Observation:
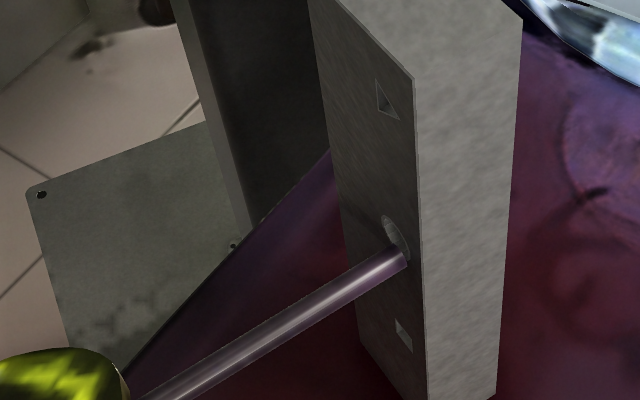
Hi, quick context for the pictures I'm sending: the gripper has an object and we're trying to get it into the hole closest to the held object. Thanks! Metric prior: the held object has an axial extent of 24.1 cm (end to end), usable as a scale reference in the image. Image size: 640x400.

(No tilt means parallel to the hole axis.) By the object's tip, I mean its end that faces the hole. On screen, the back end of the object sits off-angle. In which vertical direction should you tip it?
Up
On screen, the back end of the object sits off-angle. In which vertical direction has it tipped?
Down
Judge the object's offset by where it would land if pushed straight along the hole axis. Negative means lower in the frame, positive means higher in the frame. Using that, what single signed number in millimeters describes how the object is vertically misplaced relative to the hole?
-4.7 mm
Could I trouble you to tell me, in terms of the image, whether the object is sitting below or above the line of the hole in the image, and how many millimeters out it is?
Below, 4.7 mm
